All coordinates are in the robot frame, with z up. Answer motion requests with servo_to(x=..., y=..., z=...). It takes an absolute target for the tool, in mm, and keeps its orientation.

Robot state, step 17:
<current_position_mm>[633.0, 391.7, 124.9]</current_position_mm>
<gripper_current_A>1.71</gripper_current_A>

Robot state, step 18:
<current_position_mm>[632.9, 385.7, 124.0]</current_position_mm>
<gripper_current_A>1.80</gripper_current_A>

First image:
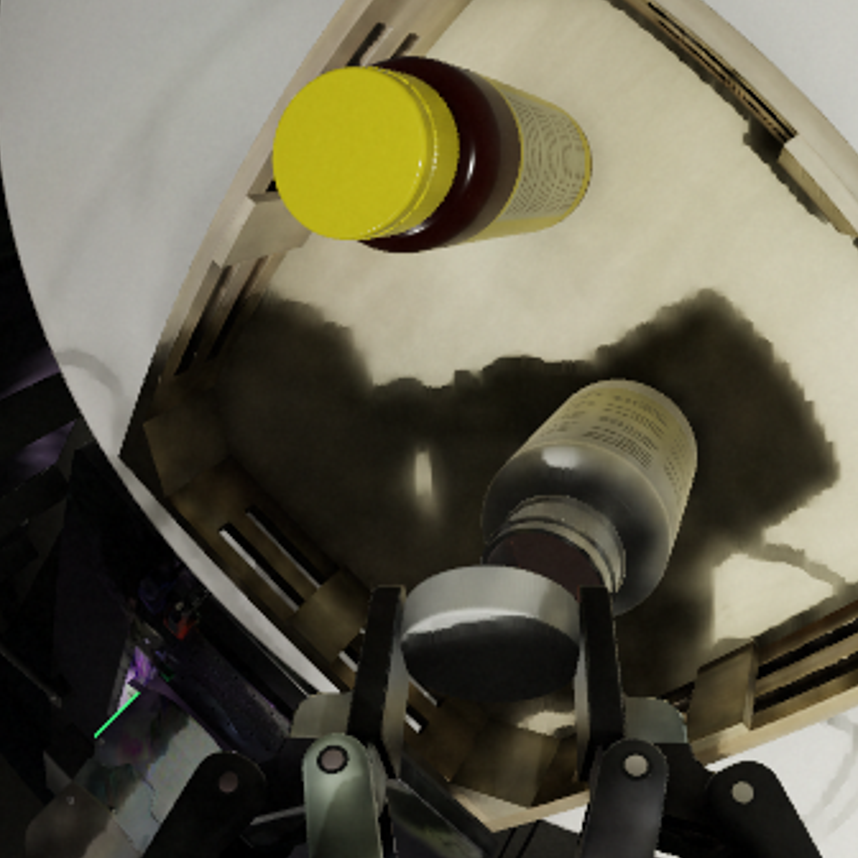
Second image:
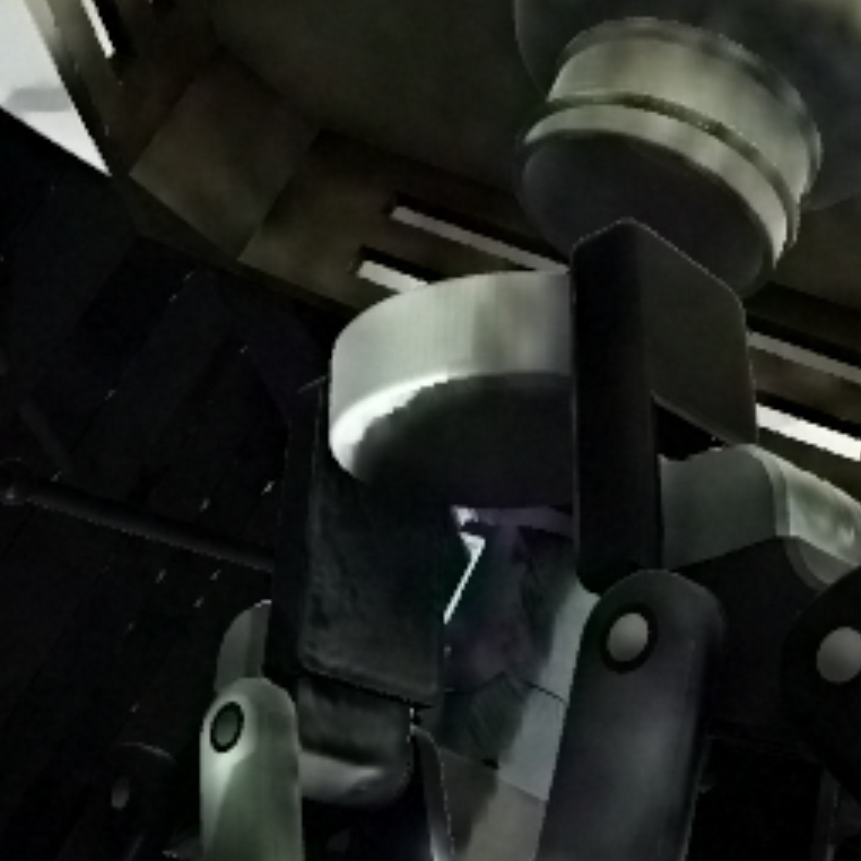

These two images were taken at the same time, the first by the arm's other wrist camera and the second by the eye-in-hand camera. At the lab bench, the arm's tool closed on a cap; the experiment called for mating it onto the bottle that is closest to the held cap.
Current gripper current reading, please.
1.80 A
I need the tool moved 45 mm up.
servo_to(x=632.9, y=385.7, z=169.0)
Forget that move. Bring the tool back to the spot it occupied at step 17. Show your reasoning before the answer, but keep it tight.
Now at [632.9, 385.7, 124.0]
Move by [0.1, 6.0, 0.9]
x: 632.9 + 0.1 = 633.0
y: 385.7 + 6.0 = 391.7
z: 124.0 + 0.9 = 124.9
Answer: servo_to(x=633.0, y=391.7, z=124.9)
